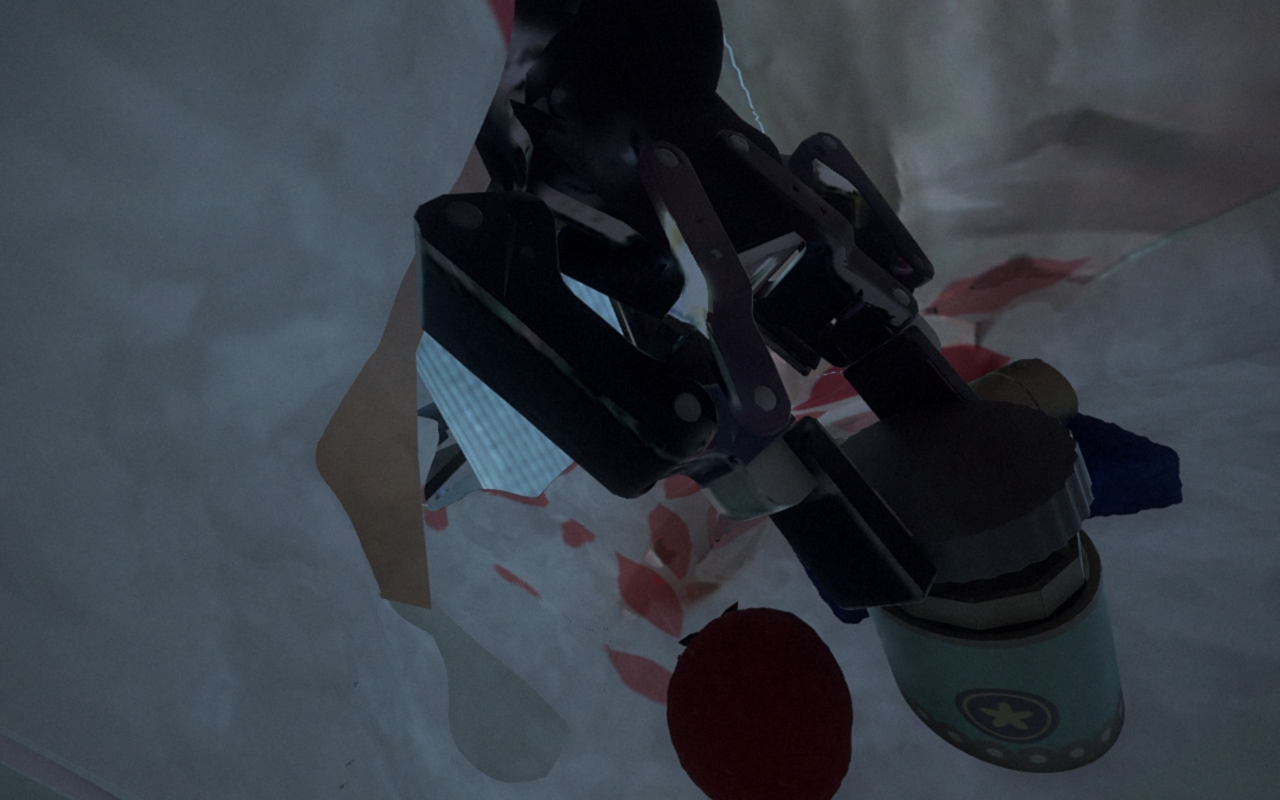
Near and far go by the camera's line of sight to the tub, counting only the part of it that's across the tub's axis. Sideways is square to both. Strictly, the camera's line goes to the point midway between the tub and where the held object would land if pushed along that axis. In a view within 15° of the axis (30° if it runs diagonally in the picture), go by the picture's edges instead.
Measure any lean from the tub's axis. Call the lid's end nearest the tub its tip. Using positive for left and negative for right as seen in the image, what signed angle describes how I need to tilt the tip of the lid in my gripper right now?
6°
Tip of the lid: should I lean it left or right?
Left.
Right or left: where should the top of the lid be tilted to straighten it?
right
